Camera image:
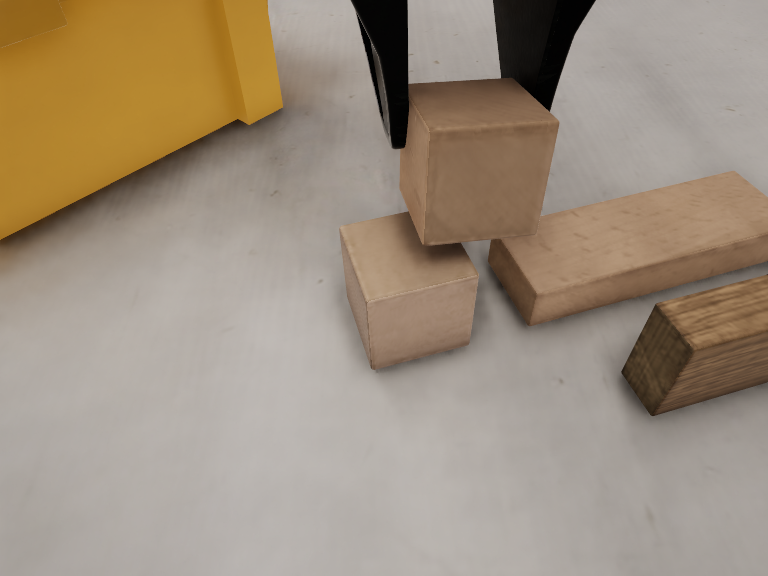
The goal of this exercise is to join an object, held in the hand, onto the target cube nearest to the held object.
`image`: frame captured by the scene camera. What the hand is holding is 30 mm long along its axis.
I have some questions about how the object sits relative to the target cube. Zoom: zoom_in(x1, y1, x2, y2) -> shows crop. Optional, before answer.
zoom_in(230, 10, 630, 410)
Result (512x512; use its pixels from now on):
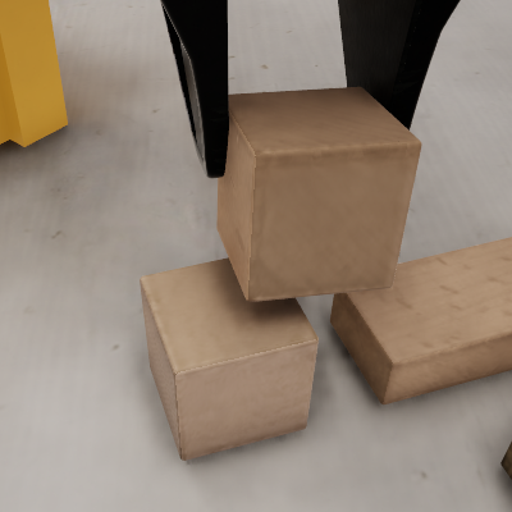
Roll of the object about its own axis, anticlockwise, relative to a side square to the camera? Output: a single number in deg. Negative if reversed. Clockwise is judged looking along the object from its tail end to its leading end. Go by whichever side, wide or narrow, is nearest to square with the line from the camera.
20
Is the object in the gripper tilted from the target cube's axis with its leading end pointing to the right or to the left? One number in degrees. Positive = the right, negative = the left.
-1
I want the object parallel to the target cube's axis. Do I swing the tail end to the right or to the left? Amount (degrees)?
left, 1°
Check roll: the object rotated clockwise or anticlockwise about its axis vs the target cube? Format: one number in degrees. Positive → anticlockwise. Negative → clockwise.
-6
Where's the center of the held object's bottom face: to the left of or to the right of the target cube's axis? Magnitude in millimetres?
right, 15 mm
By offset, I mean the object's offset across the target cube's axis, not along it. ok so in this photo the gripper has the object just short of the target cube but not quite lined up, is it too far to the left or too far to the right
too far to the right
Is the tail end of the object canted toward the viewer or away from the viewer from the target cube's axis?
away
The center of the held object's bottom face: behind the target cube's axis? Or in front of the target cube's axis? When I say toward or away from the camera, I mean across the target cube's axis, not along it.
behind
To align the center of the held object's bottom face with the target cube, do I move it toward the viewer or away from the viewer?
toward
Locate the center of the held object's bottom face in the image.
(299, 258)
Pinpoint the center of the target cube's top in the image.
(225, 305)
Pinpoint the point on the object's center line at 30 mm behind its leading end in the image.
(314, 116)
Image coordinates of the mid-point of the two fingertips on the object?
(284, 130)
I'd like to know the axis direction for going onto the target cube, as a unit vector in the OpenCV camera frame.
[0.03, 0.67, 0.74]
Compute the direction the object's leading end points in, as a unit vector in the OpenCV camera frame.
[0.00, 0.78, 0.62]
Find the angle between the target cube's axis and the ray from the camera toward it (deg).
46°
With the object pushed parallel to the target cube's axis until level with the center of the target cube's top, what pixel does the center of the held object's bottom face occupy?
(297, 275)
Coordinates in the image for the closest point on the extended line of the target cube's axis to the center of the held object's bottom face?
(224, 288)
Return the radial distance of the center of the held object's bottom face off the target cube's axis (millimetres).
18 mm
